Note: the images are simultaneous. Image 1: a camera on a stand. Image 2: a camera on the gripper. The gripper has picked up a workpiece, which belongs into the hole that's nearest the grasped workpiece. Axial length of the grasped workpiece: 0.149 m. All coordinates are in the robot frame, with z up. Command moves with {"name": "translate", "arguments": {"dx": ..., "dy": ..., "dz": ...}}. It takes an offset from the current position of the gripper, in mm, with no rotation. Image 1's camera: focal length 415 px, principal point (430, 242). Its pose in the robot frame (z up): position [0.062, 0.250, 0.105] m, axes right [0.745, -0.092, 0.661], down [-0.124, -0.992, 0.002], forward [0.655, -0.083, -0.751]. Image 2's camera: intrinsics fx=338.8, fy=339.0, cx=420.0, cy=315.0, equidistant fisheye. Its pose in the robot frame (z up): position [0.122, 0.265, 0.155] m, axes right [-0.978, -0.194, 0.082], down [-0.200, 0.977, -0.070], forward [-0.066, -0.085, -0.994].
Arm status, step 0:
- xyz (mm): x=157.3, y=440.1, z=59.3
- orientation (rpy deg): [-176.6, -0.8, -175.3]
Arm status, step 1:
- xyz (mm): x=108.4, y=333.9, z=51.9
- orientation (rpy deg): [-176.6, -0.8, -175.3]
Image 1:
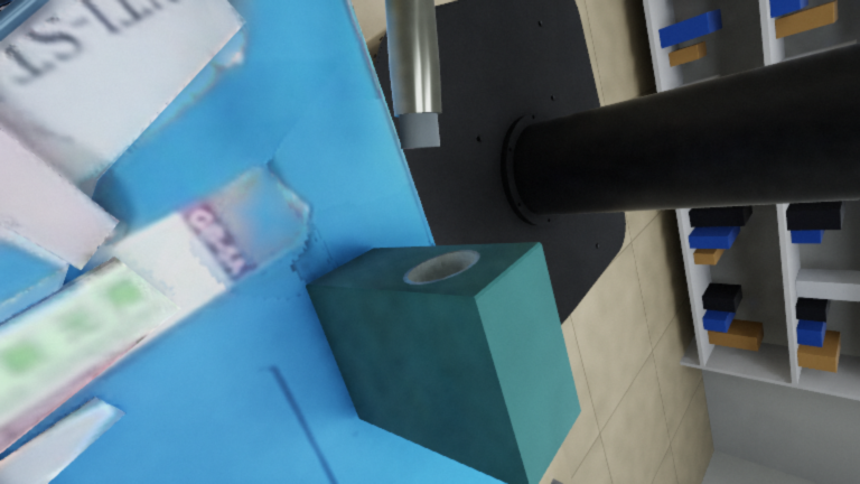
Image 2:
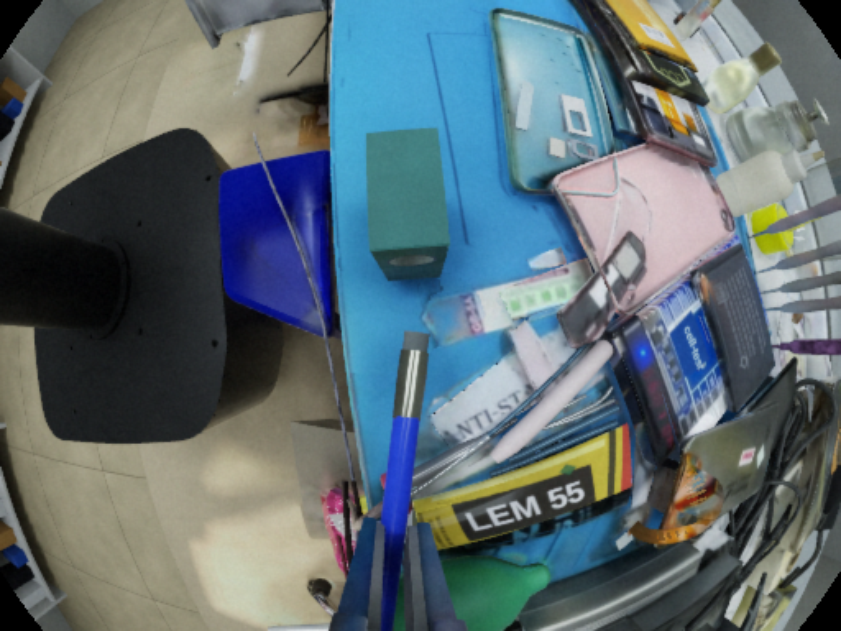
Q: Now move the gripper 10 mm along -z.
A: {"name": "translate", "arguments": {"dx": 0.0, "dy": 0.0, "dz": -10.0}}
